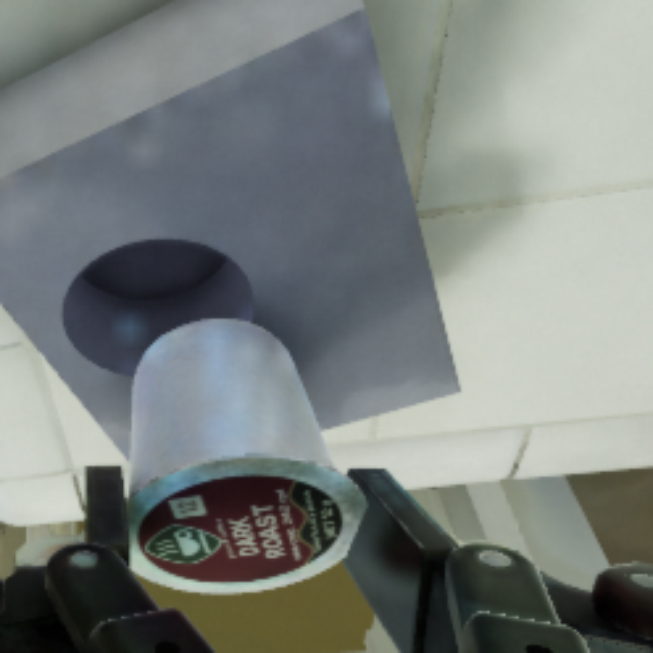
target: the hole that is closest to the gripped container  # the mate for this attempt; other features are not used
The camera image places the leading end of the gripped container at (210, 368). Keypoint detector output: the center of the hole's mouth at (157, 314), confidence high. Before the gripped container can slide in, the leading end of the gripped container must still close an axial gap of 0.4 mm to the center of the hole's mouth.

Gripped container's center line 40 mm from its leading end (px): (233, 509)
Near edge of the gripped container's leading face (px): (205, 315)
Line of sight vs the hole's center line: 44°
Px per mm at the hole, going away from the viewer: 3.2
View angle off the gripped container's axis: 47°
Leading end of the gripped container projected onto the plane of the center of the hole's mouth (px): (210, 367)
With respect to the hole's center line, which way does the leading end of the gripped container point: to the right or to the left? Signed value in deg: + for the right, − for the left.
-1
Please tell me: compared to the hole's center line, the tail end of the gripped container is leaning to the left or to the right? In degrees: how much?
Right, 1°
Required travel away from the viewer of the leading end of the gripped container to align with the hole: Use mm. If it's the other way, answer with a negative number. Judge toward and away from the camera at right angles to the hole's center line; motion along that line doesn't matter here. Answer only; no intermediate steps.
-20
